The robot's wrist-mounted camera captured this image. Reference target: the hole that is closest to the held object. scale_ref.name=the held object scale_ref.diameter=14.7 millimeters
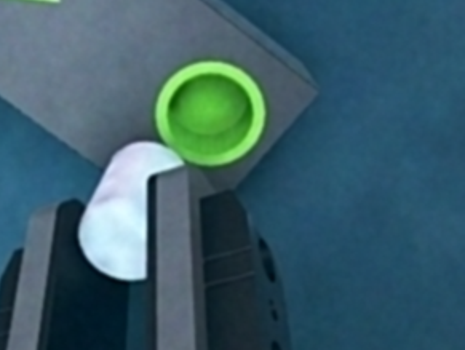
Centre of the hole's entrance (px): (209, 114)
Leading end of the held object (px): (150, 176)
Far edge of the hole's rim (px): (208, 155)
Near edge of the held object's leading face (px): (148, 139)
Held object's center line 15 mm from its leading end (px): (131, 222)
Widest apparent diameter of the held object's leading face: 84 px
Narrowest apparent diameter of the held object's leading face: 71 px
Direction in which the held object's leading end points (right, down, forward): [0.23, -0.44, 0.87]
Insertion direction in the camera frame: [0.08, -0.30, 0.95]
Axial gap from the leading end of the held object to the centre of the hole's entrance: 7 mm
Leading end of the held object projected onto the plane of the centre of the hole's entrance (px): (151, 161)

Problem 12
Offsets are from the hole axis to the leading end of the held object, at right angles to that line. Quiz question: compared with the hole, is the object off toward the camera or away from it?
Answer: Away from it

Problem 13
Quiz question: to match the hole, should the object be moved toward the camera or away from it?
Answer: Toward it

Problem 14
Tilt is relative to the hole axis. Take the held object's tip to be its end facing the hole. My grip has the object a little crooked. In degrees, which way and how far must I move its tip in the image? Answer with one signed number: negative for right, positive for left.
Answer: 9°

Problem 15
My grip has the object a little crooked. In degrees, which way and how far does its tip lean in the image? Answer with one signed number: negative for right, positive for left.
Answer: -9°

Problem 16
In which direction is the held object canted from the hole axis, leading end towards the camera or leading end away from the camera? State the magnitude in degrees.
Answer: 9° towards

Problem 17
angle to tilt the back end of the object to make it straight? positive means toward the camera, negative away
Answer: +9°
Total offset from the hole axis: 14 mm
